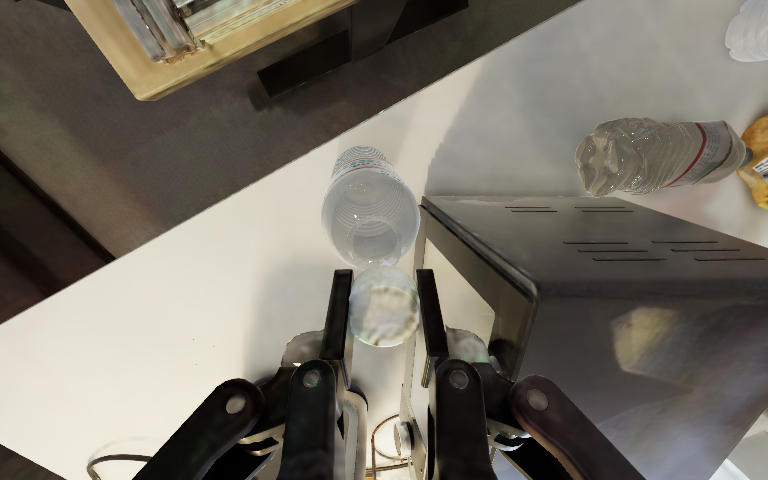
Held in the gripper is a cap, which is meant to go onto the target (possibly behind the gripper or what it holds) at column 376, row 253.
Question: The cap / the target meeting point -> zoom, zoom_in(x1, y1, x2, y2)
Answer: zoom_in(310, 200, 460, 350)
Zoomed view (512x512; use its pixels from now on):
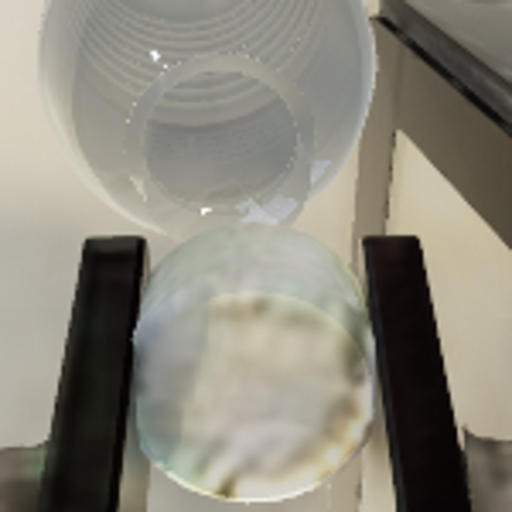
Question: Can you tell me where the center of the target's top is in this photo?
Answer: (227, 183)
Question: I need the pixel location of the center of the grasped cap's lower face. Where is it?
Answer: (251, 331)
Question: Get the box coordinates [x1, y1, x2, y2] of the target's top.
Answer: [143, 106, 310, 256]
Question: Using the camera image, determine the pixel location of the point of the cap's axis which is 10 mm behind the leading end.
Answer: (252, 377)
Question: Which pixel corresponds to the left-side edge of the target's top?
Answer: (144, 198)
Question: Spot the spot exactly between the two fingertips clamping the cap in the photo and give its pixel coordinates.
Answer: (251, 292)
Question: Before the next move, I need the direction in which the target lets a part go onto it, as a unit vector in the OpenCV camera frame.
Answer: [-0.10, -0.40, 0.91]
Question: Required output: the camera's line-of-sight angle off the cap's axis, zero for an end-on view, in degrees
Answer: 28.6°
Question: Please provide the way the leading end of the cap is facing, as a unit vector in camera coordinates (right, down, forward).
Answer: [-0.01, -0.30, 0.95]
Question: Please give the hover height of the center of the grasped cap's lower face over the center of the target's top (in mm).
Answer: 33.9 mm
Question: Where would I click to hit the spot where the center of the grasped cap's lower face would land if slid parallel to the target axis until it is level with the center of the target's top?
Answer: (227, 196)
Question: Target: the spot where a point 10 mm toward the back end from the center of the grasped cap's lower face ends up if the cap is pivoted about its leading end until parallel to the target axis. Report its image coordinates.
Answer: (261, 386)
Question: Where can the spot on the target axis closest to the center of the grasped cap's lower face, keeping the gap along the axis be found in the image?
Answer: (252, 316)
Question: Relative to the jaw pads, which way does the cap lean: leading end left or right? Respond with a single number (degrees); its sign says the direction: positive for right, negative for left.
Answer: -0.1
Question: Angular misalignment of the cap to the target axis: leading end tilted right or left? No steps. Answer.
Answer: right
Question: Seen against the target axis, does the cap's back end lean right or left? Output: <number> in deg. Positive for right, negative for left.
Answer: -4.3
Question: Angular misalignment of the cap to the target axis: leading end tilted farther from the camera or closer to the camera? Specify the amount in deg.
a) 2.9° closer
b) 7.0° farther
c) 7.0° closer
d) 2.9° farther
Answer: b
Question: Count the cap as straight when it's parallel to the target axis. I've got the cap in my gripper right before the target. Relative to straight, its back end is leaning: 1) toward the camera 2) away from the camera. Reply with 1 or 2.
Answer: 1
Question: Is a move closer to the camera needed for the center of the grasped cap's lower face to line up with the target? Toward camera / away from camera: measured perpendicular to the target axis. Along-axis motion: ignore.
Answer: yes
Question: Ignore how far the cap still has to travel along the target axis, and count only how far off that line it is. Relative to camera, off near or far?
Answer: Far
